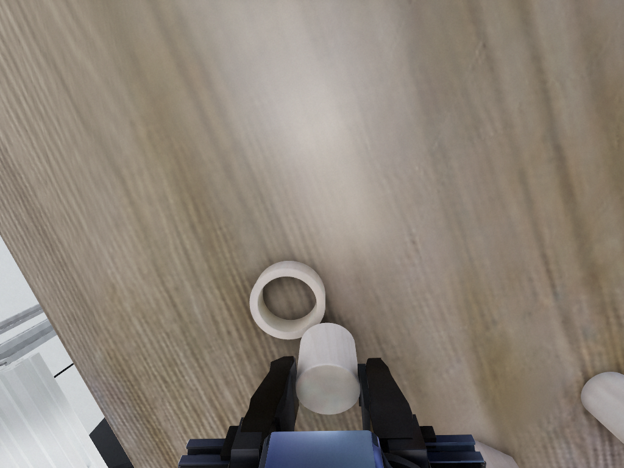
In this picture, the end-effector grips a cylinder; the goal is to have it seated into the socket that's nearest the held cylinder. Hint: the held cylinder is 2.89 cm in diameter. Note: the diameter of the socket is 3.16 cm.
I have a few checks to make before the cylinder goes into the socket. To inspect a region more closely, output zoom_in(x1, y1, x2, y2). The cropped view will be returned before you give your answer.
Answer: zoom_in(200, 220, 410, 430)
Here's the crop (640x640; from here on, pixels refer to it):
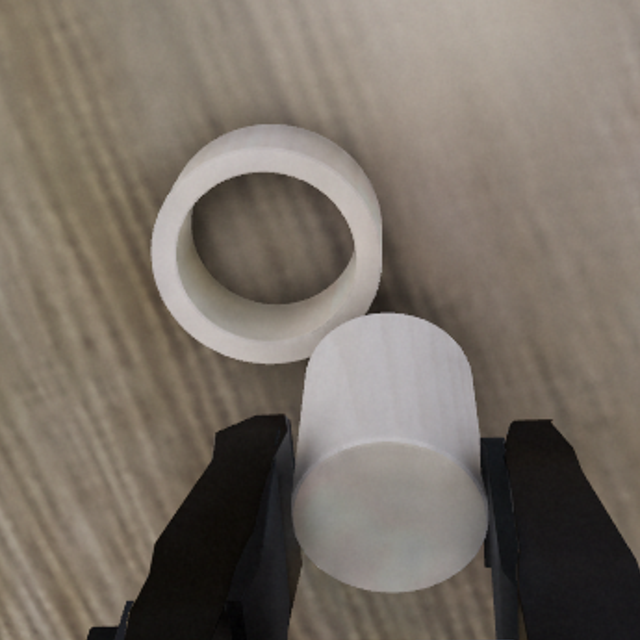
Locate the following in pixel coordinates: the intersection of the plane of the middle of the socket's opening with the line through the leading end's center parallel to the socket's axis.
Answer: (388, 365)
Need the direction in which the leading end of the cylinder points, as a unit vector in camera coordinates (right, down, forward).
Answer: [0.04, -0.33, 0.94]
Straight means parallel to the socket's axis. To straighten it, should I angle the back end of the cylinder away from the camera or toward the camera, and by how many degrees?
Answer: Toward the camera, 8 degrees
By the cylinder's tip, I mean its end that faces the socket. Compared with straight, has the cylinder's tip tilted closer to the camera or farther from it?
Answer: Closer to the camera.
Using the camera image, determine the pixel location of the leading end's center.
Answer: (388, 383)
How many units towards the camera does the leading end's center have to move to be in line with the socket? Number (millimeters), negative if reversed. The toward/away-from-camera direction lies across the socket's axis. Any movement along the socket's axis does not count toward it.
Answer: +17.6
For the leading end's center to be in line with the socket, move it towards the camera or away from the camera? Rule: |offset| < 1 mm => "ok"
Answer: Towards
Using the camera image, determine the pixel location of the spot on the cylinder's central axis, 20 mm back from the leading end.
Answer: (389, 468)
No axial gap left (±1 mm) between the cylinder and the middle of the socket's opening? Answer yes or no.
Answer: No
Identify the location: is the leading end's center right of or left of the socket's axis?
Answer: Right
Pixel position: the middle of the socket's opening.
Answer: (265, 259)
